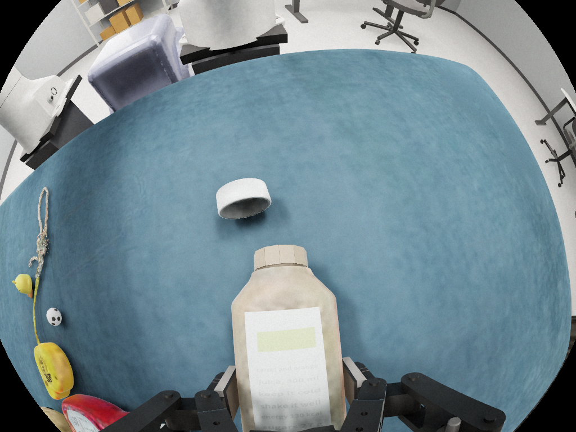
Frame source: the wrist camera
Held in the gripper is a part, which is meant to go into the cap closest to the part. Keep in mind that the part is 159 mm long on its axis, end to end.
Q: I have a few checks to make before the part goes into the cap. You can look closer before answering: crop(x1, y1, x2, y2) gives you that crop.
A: crop(120, 92, 460, 432)
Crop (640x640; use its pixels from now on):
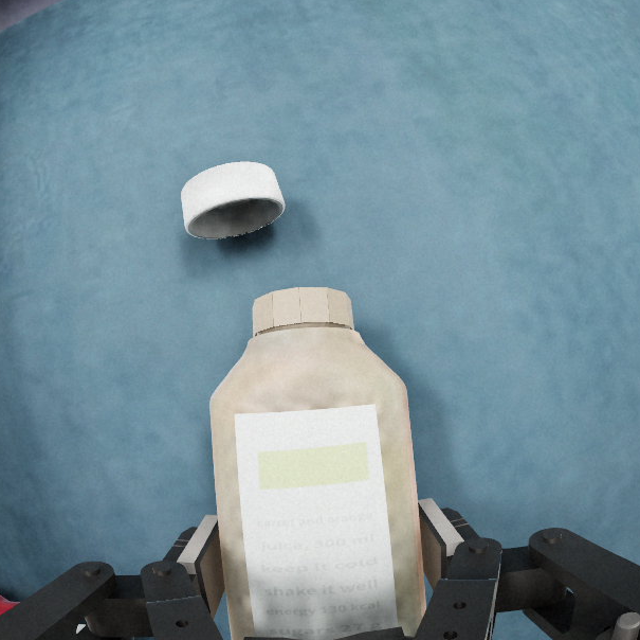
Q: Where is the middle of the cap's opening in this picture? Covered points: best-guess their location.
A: (236, 220)
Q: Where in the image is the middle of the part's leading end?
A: (301, 304)
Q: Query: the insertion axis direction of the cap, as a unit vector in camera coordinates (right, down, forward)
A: [-0.28, -0.92, 0.27]
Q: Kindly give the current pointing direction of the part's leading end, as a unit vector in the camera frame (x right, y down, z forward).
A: [-0.08, -0.88, 0.47]
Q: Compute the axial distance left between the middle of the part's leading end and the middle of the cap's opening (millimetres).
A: 40.6
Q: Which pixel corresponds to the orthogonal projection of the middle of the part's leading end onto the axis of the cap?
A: (260, 317)
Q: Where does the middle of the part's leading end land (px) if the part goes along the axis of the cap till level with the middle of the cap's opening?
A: (272, 202)
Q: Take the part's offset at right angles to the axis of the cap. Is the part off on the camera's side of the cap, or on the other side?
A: the camera's side
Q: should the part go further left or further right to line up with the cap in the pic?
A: further left
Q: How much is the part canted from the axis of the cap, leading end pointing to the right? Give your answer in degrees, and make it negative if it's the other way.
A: 12
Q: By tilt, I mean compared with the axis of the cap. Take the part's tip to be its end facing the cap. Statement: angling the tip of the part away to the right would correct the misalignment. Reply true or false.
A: false
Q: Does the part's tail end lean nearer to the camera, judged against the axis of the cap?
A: yes
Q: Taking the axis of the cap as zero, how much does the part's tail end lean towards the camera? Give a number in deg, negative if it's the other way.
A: 11
